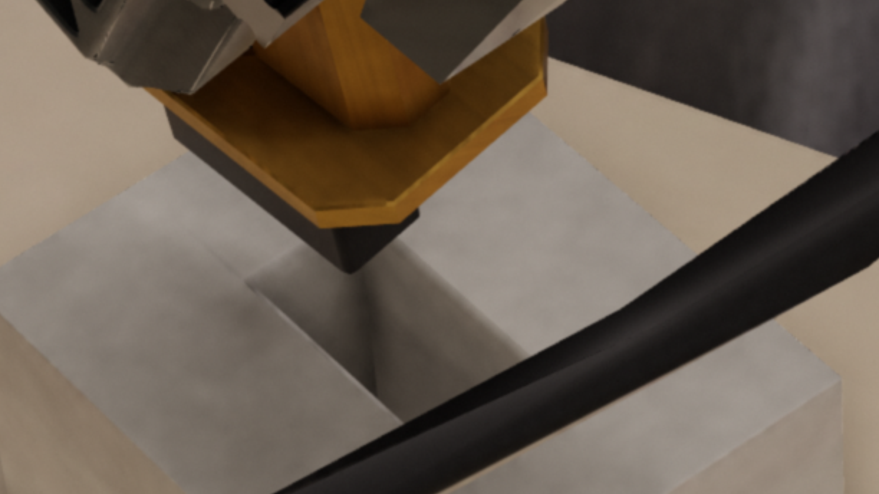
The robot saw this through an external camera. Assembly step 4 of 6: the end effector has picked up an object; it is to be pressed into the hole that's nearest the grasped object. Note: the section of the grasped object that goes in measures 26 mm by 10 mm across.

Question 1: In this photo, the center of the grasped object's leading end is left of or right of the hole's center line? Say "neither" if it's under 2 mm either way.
Left

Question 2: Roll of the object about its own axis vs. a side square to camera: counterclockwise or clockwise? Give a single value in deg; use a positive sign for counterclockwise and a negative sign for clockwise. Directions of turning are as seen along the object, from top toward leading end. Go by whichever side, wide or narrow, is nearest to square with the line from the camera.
29.6

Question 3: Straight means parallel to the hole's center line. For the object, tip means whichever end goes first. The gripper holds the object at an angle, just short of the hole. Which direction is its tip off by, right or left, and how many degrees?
Right, 5.8 degrees

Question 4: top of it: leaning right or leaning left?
left

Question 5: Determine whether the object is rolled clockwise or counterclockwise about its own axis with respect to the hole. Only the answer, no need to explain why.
Counterclockwise

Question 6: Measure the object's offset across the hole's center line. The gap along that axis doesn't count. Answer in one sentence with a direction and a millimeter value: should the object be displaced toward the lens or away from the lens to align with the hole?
It should be displaced 3.9 mm toward the lens.

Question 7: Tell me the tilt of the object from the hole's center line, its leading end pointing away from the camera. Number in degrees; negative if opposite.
6.7

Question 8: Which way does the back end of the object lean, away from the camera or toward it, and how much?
Toward the camera, 6.7 degrees.

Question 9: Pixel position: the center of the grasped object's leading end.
(297, 177)

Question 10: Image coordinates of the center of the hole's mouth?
(397, 329)

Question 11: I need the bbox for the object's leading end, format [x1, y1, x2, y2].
[168, 74, 428, 283]

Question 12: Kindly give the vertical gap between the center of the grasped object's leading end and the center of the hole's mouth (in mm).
18.7

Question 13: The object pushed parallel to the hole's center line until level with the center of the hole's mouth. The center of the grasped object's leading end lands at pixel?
(312, 308)

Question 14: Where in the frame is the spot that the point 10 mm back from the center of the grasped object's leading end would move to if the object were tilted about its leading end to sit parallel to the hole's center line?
(288, 104)
